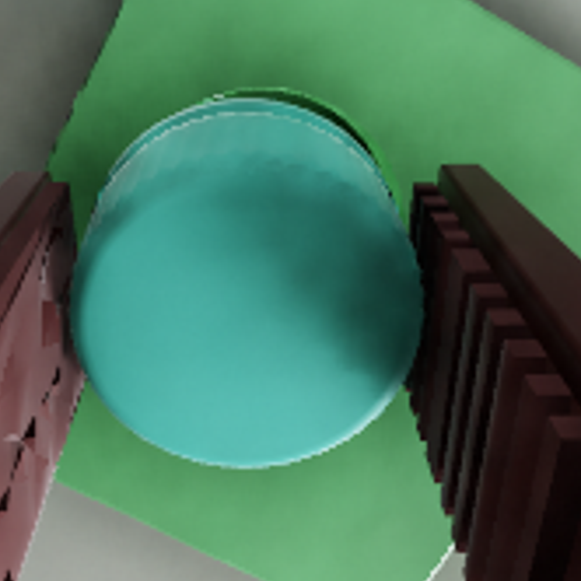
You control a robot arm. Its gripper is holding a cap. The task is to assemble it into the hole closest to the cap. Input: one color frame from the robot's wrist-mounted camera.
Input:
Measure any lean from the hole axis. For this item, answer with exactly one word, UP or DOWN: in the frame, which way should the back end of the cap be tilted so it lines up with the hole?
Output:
UP
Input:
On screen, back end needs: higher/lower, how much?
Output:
Higher, 14°
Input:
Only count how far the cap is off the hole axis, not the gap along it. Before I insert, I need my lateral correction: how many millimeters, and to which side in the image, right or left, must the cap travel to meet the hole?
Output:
2.3 mm, right
